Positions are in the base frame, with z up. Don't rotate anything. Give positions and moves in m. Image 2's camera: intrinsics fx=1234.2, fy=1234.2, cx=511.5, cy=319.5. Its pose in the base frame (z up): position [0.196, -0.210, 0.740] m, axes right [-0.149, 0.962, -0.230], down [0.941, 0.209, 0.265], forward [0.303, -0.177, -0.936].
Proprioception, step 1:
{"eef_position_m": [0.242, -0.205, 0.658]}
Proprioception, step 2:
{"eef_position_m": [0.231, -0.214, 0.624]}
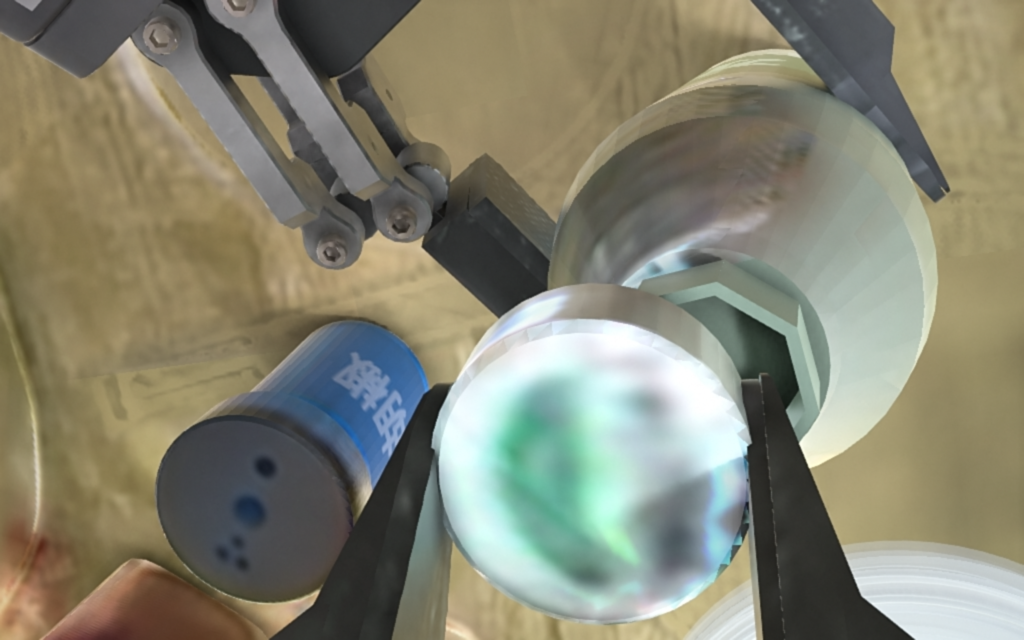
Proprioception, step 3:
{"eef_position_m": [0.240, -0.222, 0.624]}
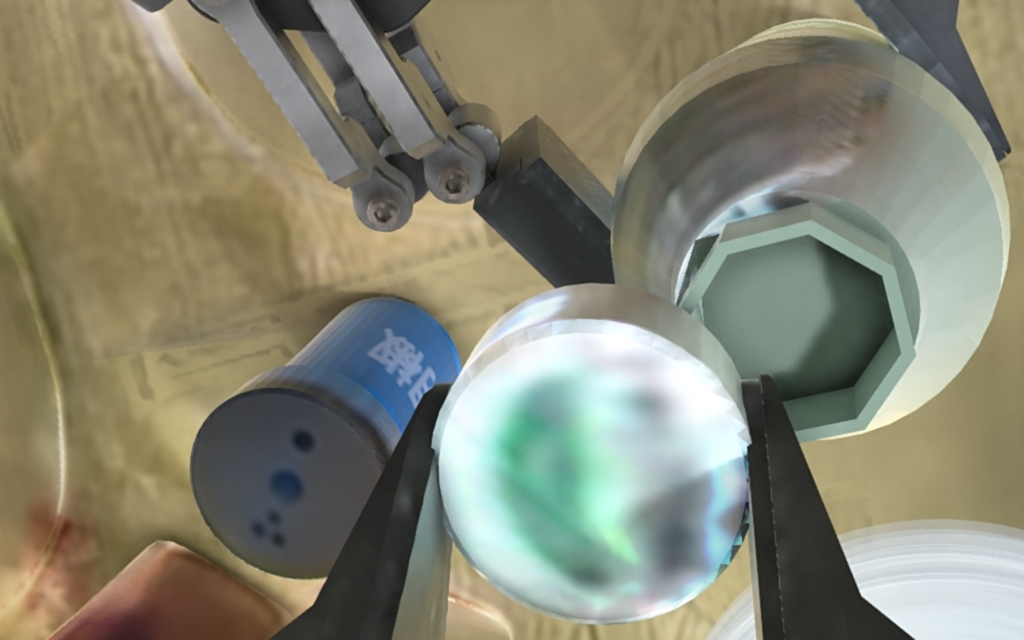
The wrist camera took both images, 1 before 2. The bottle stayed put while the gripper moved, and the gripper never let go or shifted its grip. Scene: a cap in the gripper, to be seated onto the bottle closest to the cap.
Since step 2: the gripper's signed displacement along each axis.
[0.009, -0.008, 0.000]
